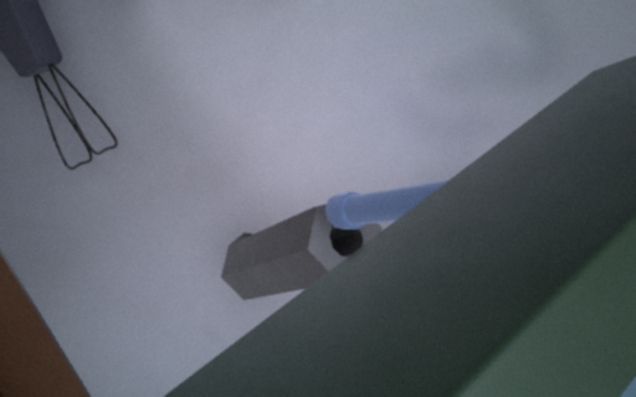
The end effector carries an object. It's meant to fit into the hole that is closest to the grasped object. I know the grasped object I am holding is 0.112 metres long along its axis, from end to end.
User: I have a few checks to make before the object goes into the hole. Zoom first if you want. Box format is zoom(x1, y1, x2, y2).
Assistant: zoom(260, 140, 420, 300)
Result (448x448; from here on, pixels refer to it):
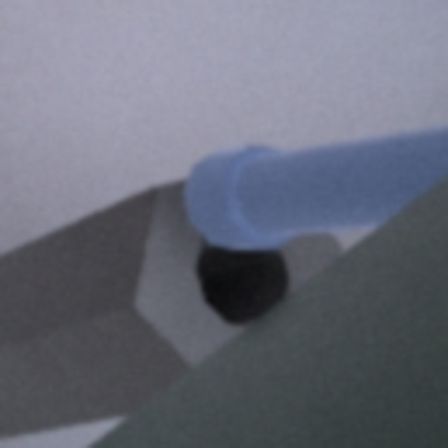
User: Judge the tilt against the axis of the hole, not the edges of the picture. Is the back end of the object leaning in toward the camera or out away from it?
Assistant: toward
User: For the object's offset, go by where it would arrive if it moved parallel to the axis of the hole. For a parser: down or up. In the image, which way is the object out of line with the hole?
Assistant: up
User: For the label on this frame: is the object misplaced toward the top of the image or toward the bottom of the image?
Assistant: Top
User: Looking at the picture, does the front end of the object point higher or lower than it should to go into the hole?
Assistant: higher
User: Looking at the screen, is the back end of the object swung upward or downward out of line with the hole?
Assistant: downward
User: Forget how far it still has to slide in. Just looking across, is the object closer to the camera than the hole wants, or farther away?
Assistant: closer
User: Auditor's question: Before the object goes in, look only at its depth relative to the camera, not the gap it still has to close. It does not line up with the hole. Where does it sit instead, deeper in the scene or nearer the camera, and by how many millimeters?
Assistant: Nearer the camera, 1.6 mm
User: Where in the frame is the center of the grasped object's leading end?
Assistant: (223, 200)
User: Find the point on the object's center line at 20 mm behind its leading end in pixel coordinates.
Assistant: (345, 186)
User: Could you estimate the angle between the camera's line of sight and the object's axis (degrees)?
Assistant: 23.2
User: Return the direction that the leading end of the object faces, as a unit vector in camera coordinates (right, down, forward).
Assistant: [-0.36, 0.07, 0.93]
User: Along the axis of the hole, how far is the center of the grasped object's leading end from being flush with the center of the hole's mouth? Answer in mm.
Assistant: 4.2 mm
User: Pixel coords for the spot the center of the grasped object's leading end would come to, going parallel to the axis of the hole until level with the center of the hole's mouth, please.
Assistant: (198, 210)
